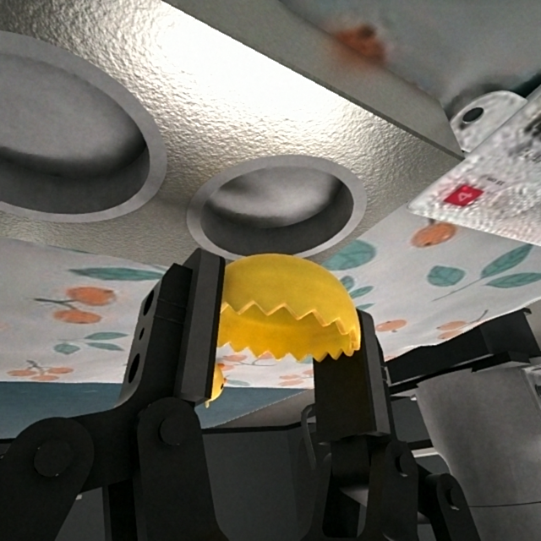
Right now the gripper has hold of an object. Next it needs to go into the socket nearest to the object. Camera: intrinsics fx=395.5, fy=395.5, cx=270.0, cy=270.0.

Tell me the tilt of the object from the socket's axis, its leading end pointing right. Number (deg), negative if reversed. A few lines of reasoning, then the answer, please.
Leading end at (281, 272)
20 mm back along its center line: (274, 336)
If it were straight, that would be at (290, 335)
The difference has a component of 16.3 px left
At about 3.58 px/mm, that's 16.3 / 3.58 = 4.6 mm
Its back end leans asin(4.6 / 20) = 13° that way, so its leading end points right
Answer: 13
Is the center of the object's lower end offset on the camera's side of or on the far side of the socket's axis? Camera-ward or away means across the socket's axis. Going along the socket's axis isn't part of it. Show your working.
Leading end at (281, 272), socket at (277, 219)
Gap along the axis ≈ 15.6 mm
Pushed straight in, it lands at (275, 229)
Its miss has a component of 9.6 px away from the camera
Scale that way ≈ 1.8 px/mm
Offset = 9.6 / 1.8 = 5.3 mm
Answer: Far side
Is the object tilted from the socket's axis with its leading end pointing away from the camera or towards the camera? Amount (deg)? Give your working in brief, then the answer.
If it were straight, the object would be seen about 63° from end-on
It's seen about 65° from end-on
Its back end leans 65 - 63 = 2° away from the camera, so its leading end points towards the camera
Answer: Towards, 2°
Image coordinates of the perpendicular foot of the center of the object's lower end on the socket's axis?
(283, 263)
